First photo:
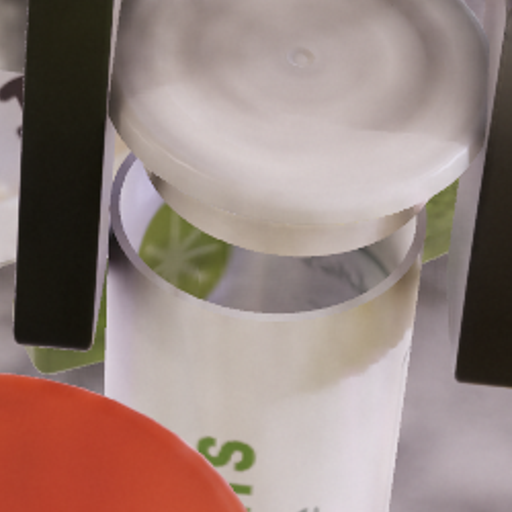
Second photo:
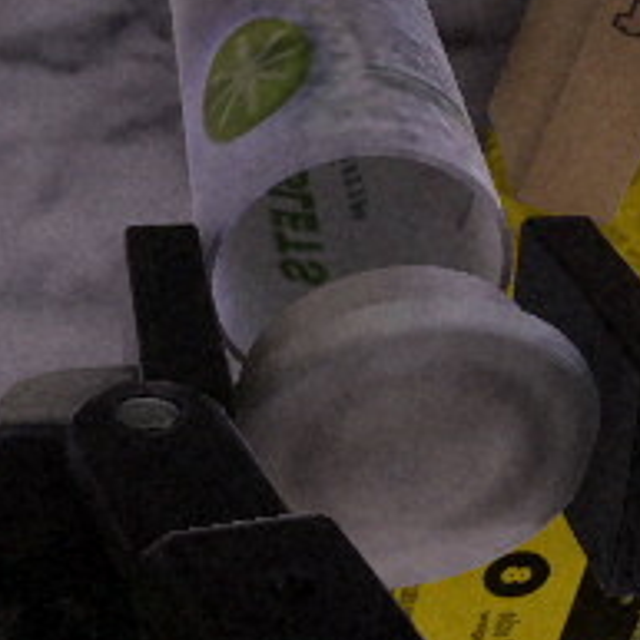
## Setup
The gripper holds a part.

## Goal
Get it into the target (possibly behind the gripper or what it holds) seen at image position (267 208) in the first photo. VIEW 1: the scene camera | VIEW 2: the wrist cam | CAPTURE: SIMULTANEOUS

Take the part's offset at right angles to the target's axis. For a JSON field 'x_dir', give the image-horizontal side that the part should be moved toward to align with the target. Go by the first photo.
left

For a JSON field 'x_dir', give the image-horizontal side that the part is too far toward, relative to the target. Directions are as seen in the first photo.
right

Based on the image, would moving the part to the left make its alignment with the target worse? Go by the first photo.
No

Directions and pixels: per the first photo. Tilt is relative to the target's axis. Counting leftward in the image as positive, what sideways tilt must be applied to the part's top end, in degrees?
1.7°

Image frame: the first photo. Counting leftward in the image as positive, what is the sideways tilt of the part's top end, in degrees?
-1.7°

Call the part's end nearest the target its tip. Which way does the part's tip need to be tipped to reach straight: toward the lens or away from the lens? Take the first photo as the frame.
Toward the lens, by 3.6°.

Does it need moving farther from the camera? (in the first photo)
Yes.

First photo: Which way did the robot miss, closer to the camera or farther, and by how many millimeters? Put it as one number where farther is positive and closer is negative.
-3 mm
